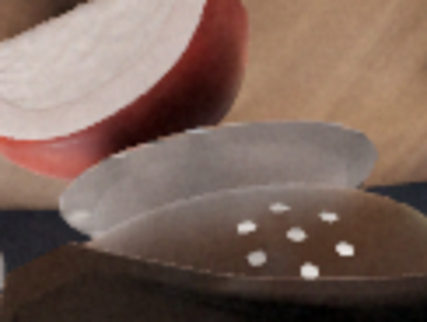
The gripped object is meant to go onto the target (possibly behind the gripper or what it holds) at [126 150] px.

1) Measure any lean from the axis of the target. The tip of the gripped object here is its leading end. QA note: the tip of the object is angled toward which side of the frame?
Right
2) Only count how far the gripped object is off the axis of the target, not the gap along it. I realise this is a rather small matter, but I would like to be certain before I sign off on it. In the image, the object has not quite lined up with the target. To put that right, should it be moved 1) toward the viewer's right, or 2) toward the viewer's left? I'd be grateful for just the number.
2
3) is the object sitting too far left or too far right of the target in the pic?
too far right
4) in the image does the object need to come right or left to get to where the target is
left
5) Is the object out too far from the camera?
Yes
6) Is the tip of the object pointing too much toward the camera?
Yes
